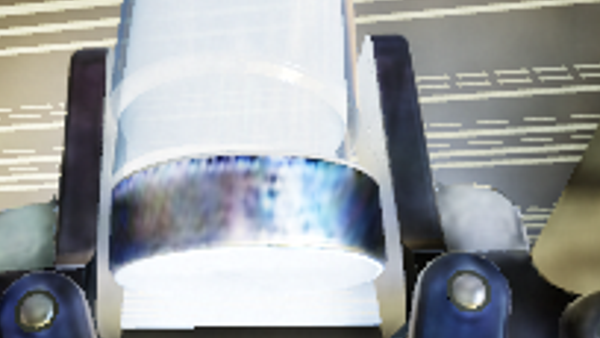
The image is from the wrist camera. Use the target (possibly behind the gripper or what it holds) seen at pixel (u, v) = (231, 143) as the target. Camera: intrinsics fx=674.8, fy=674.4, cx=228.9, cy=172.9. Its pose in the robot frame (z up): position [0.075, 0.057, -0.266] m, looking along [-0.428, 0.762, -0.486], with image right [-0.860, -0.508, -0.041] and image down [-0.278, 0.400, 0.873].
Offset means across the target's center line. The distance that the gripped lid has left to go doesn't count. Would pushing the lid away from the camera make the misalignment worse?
Yes

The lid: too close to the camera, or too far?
Too far

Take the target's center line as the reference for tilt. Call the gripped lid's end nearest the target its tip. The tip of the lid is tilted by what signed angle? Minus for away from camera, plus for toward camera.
+9.8°

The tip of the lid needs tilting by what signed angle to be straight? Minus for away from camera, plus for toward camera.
-9.8°

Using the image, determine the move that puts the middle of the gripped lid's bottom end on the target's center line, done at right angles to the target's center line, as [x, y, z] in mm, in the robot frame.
[3.5, -1.1, 0.0]

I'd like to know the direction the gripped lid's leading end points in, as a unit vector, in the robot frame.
[0.14, -0.11, -0.98]

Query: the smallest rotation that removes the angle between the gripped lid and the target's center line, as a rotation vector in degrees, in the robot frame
[7, 8, 0]

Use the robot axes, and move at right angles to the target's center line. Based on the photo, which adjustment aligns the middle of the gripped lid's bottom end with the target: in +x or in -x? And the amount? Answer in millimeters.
+x, 3.5 mm

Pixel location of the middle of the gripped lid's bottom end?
(244, 196)

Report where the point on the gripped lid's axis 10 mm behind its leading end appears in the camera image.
(246, 255)

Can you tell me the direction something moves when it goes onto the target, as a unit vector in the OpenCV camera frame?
[0.04, -0.87, 0.49]

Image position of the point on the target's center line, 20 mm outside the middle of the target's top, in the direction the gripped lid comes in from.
(226, 253)

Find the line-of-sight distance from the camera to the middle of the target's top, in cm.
11.5 cm

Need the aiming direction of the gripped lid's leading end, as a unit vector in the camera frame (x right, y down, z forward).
[-0.03, -0.94, 0.33]

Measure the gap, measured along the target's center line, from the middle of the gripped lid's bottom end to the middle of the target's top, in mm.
8.7 mm

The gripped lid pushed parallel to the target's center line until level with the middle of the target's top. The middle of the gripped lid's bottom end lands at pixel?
(245, 152)
